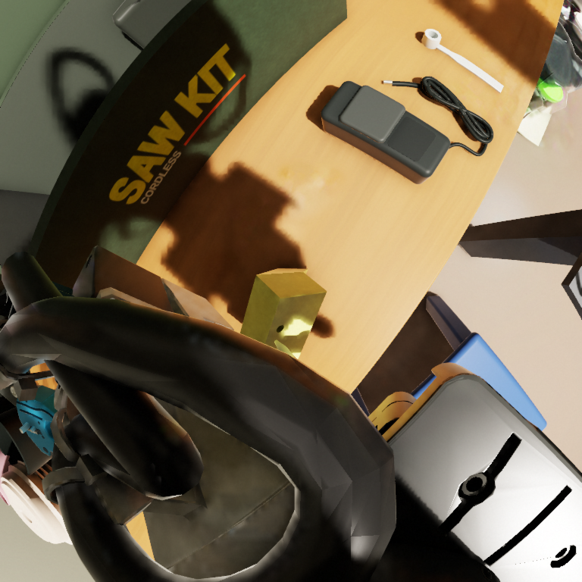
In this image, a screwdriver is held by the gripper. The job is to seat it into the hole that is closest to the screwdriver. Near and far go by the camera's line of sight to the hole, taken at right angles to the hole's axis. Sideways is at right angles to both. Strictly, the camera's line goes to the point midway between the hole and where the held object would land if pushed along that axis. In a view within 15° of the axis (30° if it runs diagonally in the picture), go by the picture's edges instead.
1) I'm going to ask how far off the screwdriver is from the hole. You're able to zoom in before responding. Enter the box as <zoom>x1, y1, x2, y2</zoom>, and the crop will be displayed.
<zoom>240, 290, 340, 390</zoom>
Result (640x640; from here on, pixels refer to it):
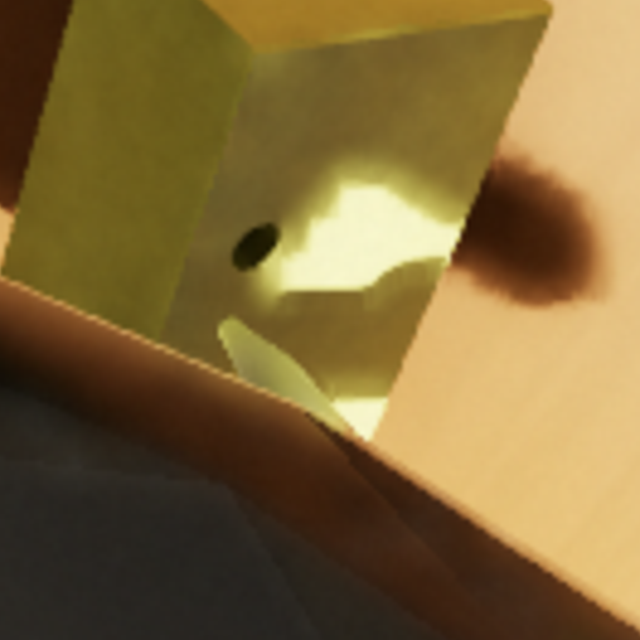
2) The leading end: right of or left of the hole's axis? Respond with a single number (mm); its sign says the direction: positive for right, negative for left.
-6.9
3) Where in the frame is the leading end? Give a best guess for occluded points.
(226, 325)
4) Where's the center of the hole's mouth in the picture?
(255, 247)
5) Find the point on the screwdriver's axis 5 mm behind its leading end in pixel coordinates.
(256, 360)
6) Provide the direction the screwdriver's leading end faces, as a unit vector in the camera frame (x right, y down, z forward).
[-0.58, -0.54, 0.61]
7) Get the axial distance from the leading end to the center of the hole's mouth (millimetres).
2.7 mm
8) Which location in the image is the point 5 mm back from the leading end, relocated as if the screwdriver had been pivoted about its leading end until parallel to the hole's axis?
(257, 360)
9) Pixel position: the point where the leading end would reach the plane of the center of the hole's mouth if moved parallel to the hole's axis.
(210, 307)
